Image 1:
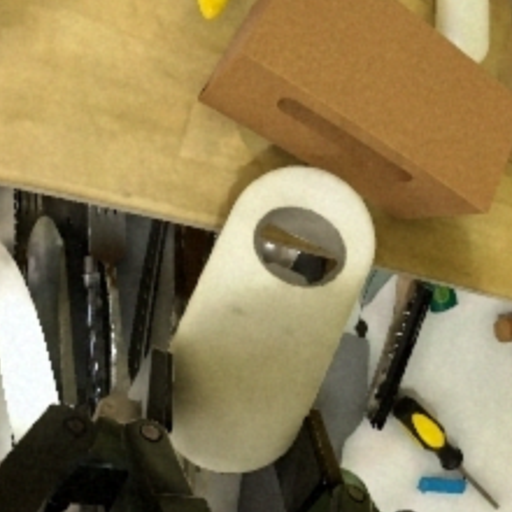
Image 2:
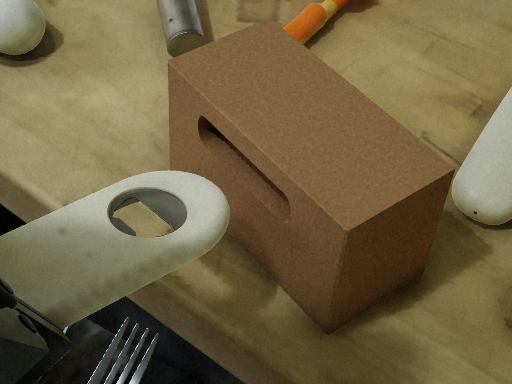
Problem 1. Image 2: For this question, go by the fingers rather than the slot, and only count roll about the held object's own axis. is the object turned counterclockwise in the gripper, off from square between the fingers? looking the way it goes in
yes

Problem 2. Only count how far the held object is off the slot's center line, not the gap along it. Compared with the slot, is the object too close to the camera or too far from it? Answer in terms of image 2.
Too far

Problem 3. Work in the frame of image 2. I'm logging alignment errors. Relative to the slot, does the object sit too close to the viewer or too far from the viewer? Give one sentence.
It sits too far from the viewer.

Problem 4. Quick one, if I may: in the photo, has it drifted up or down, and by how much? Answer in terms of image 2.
Down, 2 mm

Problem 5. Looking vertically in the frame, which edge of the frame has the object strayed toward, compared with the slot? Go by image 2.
The bottom edge

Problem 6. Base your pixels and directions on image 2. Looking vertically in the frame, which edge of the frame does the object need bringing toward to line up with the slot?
The top edge

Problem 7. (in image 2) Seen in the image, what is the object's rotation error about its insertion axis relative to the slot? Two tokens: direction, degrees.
anticlockwise 14

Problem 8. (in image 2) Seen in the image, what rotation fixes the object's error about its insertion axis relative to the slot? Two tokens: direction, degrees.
clockwise 14
